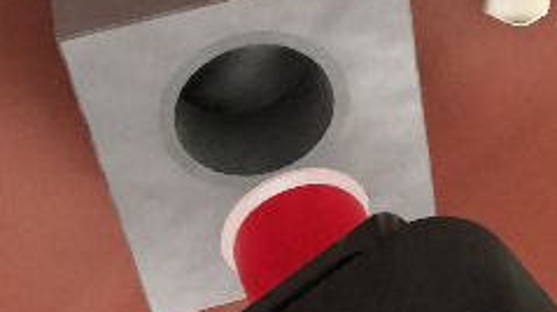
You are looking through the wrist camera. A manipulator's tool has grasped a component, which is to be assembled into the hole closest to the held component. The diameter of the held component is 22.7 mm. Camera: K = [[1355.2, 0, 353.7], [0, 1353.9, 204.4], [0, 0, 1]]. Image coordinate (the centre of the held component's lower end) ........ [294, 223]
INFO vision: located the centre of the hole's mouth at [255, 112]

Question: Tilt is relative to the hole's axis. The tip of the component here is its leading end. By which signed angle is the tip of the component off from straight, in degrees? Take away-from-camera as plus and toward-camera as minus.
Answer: -7°

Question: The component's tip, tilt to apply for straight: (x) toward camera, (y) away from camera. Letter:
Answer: y

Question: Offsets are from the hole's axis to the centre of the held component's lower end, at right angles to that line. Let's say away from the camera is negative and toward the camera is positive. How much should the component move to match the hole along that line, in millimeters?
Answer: +7.5 mm

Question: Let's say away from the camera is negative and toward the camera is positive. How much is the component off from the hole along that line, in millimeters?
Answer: -7.5 mm

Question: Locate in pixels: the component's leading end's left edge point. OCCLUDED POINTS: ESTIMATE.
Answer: [221, 250]

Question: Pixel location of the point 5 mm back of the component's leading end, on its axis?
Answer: [304, 247]

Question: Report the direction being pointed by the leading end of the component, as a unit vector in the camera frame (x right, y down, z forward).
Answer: [-0.34, -0.70, 0.63]

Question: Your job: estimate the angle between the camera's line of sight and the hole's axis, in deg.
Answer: 38°

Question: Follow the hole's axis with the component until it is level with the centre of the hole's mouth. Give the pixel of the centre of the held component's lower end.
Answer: [270, 147]

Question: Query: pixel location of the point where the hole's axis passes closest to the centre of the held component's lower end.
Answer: [278, 187]
